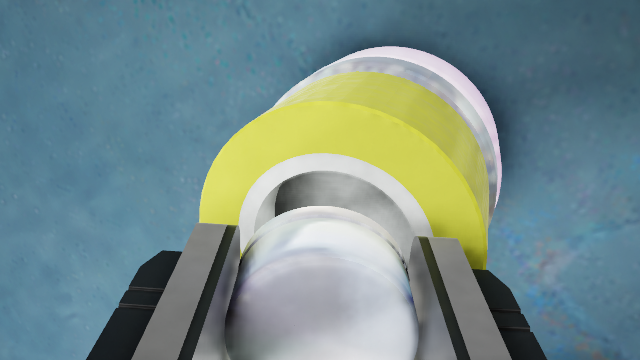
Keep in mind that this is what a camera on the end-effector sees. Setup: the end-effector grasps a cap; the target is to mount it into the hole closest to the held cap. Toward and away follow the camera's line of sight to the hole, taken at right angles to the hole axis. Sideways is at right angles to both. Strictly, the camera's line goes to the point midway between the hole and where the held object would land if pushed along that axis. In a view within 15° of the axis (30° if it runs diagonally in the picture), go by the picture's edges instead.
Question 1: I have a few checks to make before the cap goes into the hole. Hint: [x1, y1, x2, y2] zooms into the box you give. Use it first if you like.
[160, 30, 490, 360]
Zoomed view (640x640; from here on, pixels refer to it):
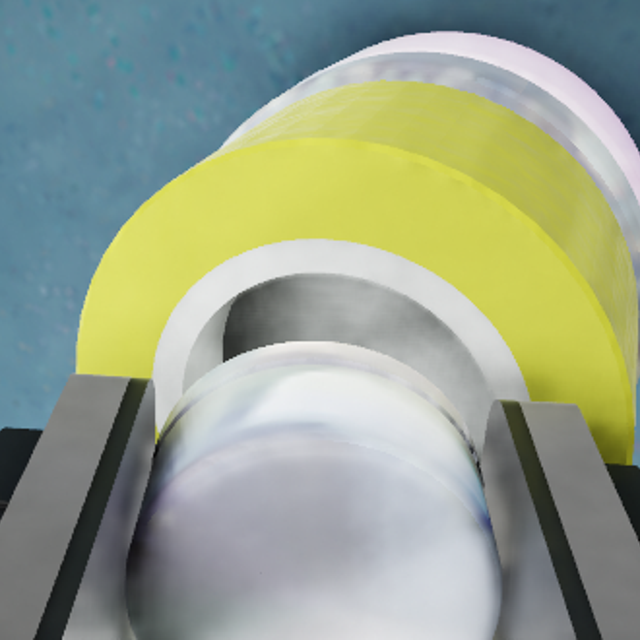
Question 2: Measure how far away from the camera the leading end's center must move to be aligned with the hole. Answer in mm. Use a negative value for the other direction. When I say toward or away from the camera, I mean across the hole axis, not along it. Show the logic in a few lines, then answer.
Leading end at (315, 478), hole at (334, 422)
Gap along the axis ≈ 5.8 mm
Pushed straight in, it lands at (331, 448)
Its miss has a component of 24.1 px away from the camera
Scale that way ≈ 8.63 px/mm
Offset = 24.1 / 8.63 = 2.8 mm
So: -2.8
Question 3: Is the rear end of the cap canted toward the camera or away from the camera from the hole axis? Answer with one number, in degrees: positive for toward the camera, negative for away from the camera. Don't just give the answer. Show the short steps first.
Leading end at (315, 478)
10 mm back along its center line: (314, 538)
If it were straight, that would be at (283, 536)
The difference has a component of 10.9 px toward the camera
At about 9.41 px/mm, that's 10.9 / 9.41 = 1.2 mm
Its rear end leans asin(1.2 / 10) = 7° that way, so its leading end points away from the camera
So: +7
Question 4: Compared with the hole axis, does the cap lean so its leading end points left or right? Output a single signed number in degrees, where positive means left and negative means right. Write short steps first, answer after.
Leading end at (315, 478)
10 mm back along its center line: (314, 538)
If it were straight, that would be at (283, 536)
The difference has a component of 27.5 px right
At about 11.7 px/mm, that's 27.5 / 11.7 = 2.4 mm
Its rear end leans asin(2.4 / 10) = 14° that way, so its leading end points left
So: +14
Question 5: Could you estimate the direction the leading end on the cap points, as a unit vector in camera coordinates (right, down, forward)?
[0.02, -0.36, 0.93]
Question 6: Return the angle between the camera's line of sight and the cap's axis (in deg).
31 degrees
